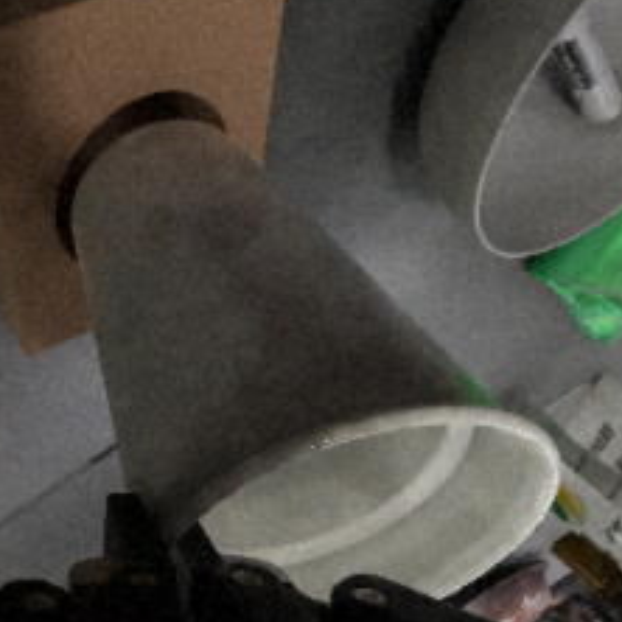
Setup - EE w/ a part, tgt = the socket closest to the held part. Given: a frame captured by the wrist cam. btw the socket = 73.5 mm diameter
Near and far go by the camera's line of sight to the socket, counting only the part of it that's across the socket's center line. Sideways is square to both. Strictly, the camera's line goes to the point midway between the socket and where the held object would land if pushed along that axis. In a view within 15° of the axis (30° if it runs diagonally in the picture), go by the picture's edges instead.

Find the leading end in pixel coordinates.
[158, 203]

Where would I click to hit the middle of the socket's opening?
[144, 189]

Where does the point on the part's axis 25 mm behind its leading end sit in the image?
[178, 242]

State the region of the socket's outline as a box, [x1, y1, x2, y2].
[55, 90, 228, 272]

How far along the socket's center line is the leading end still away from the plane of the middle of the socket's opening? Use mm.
11 mm

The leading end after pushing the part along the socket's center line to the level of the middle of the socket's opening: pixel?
[143, 189]

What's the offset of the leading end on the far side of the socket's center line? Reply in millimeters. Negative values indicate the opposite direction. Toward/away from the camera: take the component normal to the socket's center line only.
0

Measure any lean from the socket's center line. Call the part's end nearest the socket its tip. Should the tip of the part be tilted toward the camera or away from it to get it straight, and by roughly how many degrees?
Toward the camera, 12°

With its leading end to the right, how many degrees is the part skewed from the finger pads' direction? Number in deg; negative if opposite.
-7
